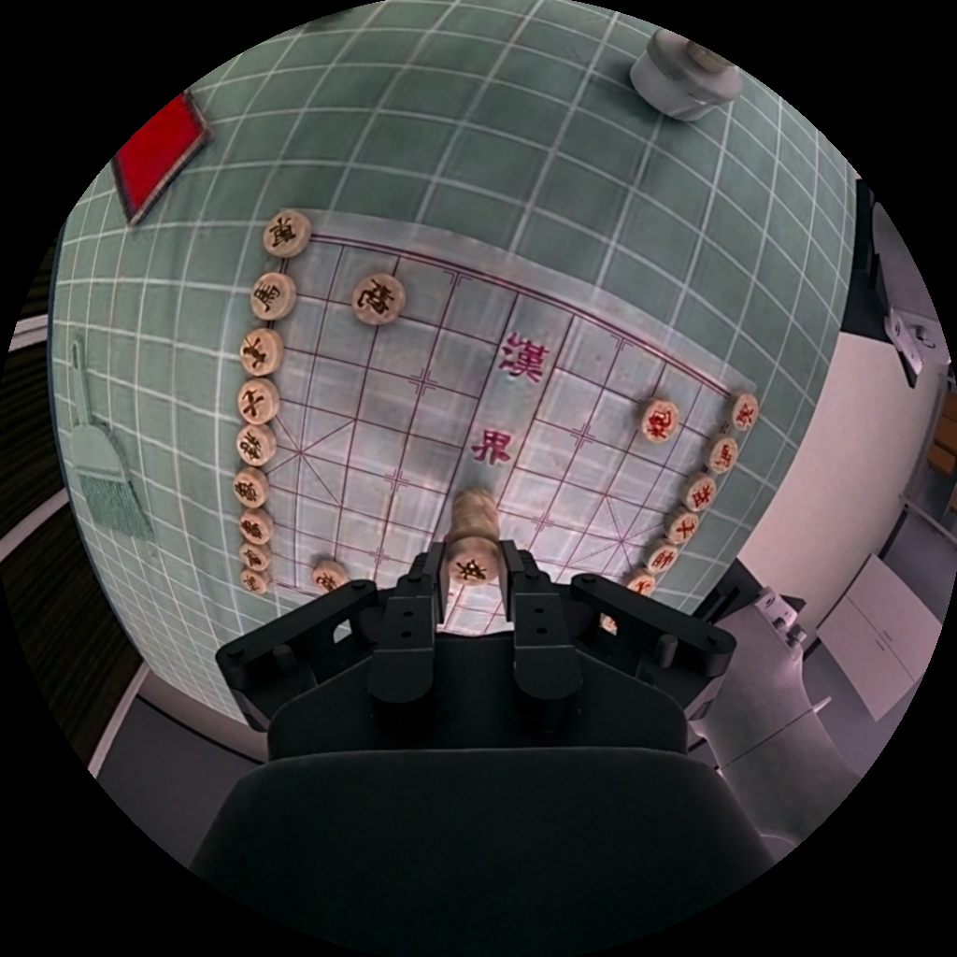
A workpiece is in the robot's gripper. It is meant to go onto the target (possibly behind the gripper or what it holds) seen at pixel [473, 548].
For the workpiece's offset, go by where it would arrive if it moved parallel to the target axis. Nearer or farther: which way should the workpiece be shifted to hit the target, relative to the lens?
Nearer
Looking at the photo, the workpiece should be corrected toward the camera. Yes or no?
Yes
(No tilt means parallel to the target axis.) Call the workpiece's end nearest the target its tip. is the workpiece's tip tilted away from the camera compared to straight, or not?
no
